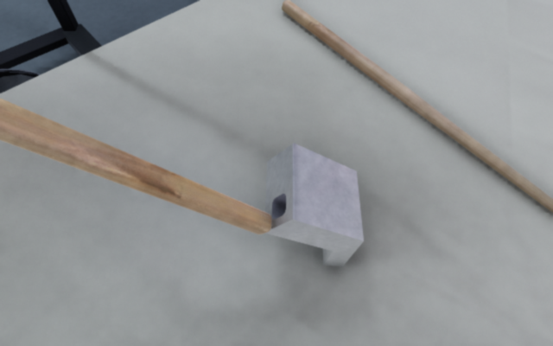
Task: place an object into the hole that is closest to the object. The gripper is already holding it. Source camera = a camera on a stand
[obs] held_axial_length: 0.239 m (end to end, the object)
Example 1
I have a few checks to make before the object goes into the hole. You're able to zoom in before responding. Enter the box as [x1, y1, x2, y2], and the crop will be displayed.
[210, 160, 310, 260]
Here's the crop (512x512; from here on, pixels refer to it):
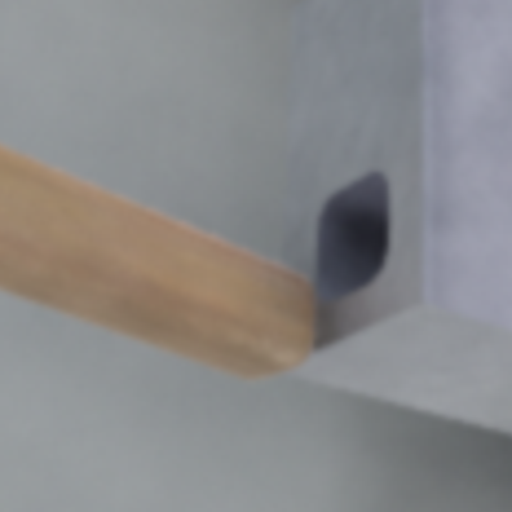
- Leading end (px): (288, 332)
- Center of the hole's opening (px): (352, 236)
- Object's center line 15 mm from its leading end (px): (127, 269)
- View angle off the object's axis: 50°
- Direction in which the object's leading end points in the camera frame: [0.70, 0.37, 0.61]
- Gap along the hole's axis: 0.0011 m
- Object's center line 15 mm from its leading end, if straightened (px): (106, 281)
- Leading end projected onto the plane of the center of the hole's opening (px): (300, 336)
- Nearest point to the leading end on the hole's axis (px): (340, 232)

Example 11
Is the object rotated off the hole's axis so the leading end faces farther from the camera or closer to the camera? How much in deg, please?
Farther, 8°

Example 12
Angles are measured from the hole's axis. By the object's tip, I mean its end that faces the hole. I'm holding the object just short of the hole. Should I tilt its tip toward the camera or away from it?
Toward the camera.

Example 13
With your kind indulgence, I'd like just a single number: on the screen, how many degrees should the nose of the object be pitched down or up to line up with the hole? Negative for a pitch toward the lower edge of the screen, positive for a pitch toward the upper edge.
+5°

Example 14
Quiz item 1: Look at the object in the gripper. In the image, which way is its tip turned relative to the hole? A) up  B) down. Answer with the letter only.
B

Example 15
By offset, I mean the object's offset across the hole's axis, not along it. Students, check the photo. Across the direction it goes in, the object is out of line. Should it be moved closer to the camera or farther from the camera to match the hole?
Closer
